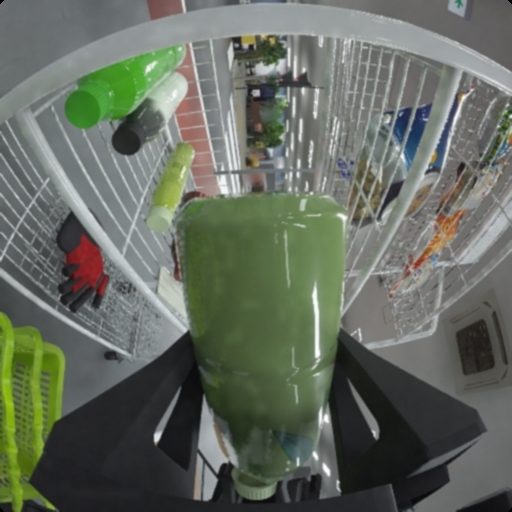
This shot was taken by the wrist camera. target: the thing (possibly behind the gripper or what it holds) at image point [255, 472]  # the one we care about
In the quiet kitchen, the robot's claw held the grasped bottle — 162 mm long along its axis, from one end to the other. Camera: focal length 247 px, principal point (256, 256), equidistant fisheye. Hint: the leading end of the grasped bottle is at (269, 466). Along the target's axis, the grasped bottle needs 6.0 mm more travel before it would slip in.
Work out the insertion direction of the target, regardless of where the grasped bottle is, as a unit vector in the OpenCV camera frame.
[0.05, 1.00, 0.02]
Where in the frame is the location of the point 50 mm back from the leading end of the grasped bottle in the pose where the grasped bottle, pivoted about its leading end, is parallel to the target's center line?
(267, 412)
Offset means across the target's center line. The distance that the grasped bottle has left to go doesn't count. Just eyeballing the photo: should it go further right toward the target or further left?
It should go further left.
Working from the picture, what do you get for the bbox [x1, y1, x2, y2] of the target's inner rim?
[234, 458, 277, 487]
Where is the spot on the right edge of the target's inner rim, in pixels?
(277, 470)
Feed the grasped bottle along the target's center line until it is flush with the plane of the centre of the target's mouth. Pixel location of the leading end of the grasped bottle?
(269, 471)
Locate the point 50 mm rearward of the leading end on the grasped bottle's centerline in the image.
(268, 428)
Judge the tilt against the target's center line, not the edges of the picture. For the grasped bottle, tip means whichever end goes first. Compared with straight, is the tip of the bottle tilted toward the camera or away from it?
The tip is tilted 15° away from the camera.
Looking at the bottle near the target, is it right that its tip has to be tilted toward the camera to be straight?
Yes
